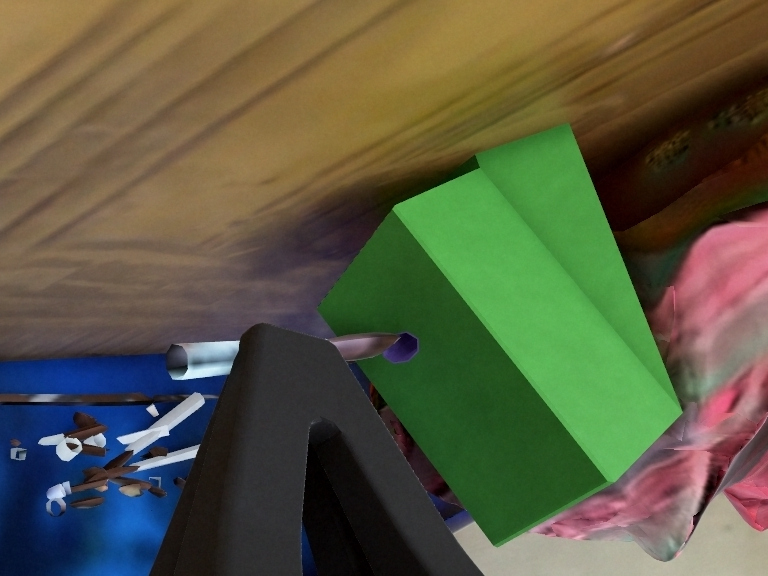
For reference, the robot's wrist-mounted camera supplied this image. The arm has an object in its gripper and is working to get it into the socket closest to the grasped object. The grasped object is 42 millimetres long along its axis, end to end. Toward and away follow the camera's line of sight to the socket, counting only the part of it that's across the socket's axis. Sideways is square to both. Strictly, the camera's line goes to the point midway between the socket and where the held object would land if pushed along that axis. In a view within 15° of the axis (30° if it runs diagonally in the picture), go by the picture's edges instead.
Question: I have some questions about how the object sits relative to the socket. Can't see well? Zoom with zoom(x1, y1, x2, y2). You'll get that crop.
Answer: zoom(300, 290, 450, 440)
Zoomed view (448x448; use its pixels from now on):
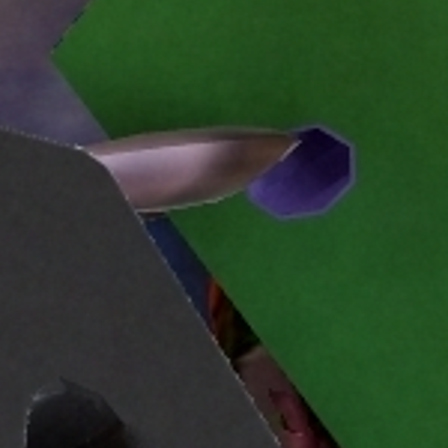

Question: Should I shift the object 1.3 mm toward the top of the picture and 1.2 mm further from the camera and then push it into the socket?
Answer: Not yet. That move goes the wrong way. Tilt the object's tail end 16° toward the bottom of the picture and 14° further from the camera, pivoting on its leading end. Shift the object 1.3 mm toward the bottom of the picture and 1.2 mm further from the camera. Then guide it straight in.

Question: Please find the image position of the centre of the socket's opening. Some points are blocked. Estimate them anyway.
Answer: x=299, y=172

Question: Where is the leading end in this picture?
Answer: x=267, y=164

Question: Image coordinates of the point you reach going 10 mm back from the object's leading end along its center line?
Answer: x=144, y=174

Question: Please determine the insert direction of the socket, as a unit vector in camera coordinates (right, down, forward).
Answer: [0.67, -0.35, 0.66]

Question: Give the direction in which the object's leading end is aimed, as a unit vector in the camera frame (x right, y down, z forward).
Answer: [0.64, 0.00, 0.77]

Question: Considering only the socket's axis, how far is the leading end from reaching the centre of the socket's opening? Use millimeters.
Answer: 2.6 mm

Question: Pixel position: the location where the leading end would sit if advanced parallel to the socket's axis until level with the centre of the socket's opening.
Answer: x=299, y=145
